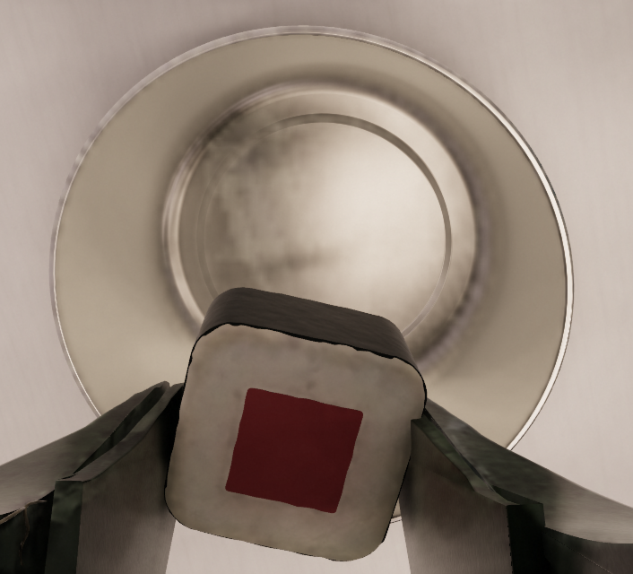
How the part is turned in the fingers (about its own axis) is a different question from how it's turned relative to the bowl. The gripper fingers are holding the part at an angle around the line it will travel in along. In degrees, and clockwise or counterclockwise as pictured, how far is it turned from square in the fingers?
13 degrees, clockwise

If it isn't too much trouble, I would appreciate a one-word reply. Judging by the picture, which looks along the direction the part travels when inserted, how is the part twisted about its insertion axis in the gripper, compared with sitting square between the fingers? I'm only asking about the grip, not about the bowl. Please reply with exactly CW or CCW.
CW

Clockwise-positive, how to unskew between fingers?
-13°

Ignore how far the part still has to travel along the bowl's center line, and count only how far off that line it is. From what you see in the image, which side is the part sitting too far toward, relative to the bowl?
The right

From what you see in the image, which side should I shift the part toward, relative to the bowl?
The left

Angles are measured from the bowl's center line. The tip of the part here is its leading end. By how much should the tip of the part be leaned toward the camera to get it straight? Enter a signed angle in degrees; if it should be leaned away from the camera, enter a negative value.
4°

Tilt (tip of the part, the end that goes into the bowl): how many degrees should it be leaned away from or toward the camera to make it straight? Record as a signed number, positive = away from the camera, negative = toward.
-4°

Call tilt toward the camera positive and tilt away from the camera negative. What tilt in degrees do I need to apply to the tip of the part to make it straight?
+4°

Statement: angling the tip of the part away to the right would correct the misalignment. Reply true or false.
true

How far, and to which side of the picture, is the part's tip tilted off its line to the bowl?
7° to the left

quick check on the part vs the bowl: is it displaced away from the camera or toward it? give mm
away from the camera, 15.5 mm

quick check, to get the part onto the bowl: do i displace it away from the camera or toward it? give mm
toward the camera, 15.5 mm
